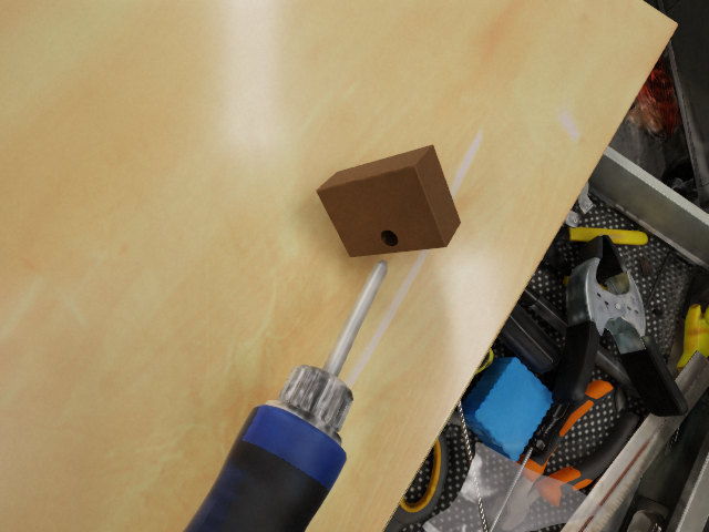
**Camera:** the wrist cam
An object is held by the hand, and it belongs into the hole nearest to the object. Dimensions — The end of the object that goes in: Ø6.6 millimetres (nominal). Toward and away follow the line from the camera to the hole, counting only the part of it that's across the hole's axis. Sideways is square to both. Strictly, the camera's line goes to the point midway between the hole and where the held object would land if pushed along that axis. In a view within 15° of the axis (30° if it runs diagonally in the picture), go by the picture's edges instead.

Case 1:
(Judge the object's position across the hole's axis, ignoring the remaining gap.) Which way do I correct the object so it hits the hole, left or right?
left
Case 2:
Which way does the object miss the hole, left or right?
right
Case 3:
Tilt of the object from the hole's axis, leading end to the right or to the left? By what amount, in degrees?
7° left
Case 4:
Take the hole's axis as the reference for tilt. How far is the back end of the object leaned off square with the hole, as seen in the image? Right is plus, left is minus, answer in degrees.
7°
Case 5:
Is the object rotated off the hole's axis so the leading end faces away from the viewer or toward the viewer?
Toward
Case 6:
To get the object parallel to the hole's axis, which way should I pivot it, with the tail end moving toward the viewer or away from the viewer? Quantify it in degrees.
7° toward
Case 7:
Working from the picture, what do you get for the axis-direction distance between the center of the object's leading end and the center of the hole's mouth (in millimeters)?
15
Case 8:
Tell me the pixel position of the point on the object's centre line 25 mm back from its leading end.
(360, 307)
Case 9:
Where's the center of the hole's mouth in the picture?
(389, 238)
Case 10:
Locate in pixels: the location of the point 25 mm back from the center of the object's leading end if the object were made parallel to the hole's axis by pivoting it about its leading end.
(357, 299)
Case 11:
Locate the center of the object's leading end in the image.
(384, 262)
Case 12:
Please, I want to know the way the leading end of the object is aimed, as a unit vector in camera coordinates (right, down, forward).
[0.42, -0.72, 0.55]
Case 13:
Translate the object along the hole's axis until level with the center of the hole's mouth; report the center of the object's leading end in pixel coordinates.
(397, 243)
